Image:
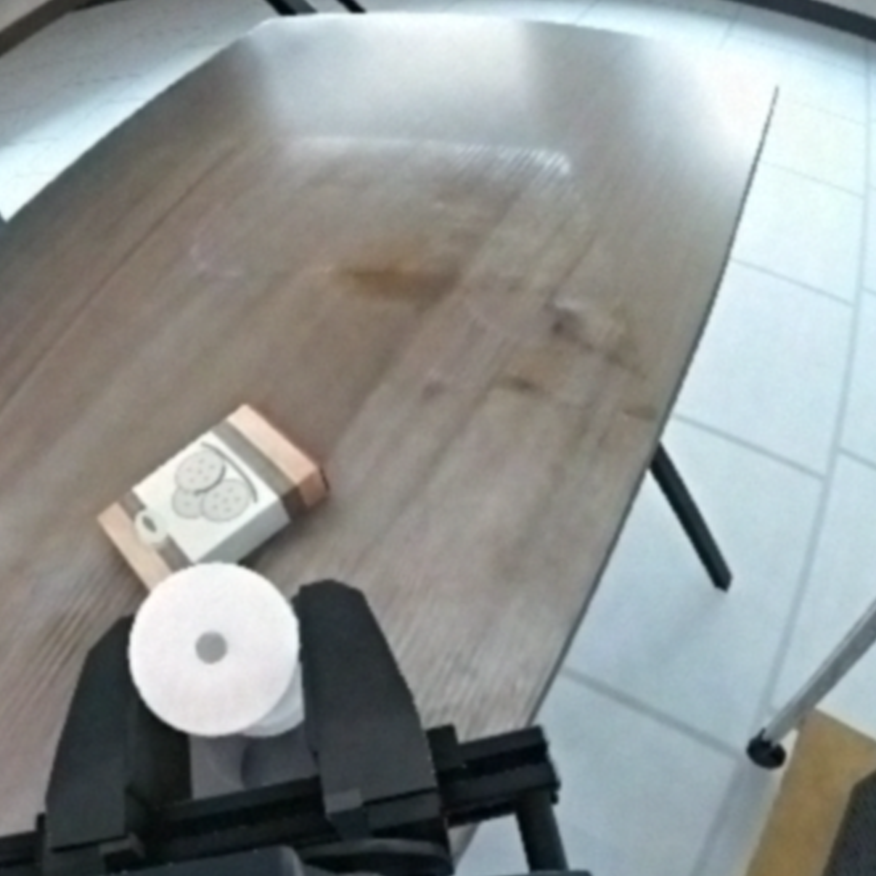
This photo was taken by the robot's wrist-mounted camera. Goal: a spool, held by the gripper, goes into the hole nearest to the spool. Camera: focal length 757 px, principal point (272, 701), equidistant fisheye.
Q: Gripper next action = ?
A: Swing the spool's tail end 6.1° to the left and 19.3° toward the top of the picture, pivoting on its bottom. Shift the spool 2.2 mm to the left and 10.8 mm toward the bottom of the picture. Then guide it straight in.
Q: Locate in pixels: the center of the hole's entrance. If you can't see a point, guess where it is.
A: (263, 730)
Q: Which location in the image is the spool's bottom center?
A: (260, 672)
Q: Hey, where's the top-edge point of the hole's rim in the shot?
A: (263, 671)
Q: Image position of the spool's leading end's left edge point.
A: (198, 678)
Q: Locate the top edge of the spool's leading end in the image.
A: (257, 608)
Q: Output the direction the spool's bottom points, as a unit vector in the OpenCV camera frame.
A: [0.16, 0.04, 0.99]
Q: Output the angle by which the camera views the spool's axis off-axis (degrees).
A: 11.0°
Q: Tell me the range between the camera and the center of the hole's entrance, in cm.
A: 18.2 cm
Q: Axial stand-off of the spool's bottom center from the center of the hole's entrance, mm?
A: 10.0 mm
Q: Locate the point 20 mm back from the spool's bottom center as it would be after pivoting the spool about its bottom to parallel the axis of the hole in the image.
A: (232, 634)
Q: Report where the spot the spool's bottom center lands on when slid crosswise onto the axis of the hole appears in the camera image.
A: (250, 716)
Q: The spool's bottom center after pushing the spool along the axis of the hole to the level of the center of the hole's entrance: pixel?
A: (272, 688)
